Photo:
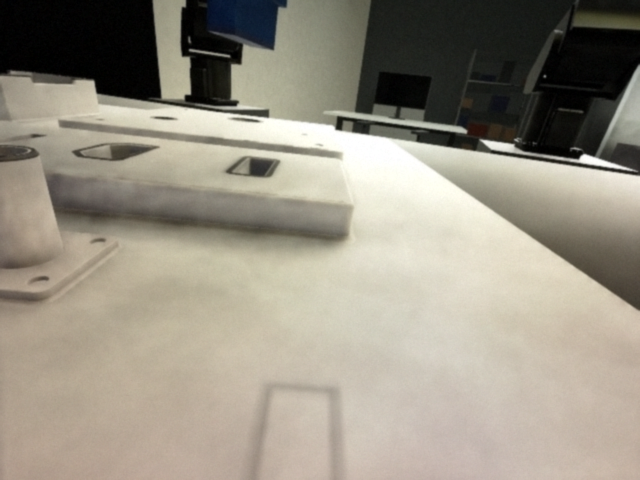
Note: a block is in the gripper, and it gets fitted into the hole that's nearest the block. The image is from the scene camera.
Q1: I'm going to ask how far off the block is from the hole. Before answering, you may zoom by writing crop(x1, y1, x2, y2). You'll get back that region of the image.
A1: crop(80, 0, 360, 280)
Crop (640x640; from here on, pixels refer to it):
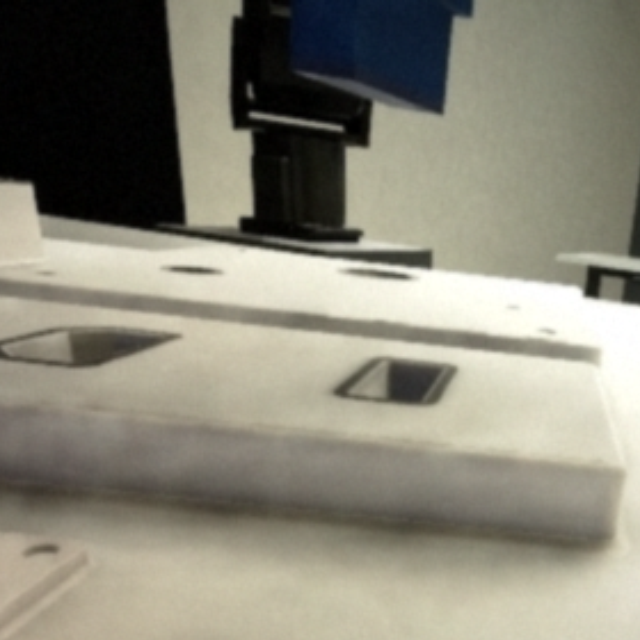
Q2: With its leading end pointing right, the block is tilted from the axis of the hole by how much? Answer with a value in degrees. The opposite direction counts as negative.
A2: -4
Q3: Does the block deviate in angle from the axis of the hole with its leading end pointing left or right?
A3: Left
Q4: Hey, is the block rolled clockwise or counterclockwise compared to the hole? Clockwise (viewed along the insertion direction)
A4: Clockwise
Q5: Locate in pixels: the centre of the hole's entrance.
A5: (401,378)
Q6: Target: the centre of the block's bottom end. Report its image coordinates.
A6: (374,95)
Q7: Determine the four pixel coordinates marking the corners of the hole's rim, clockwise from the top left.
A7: (348,393), (387,359), (444,366), (420,401)
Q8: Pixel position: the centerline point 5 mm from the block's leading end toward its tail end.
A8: (377,36)
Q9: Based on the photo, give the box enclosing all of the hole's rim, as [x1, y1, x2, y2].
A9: [348, 359, 444, 401]
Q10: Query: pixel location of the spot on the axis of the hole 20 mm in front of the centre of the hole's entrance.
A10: (406,191)
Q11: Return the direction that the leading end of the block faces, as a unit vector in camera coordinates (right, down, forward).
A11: [-0.17, 0.89, 0.42]
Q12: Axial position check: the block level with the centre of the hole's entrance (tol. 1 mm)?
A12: No
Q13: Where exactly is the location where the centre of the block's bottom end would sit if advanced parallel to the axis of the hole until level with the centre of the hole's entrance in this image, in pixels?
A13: (371,377)
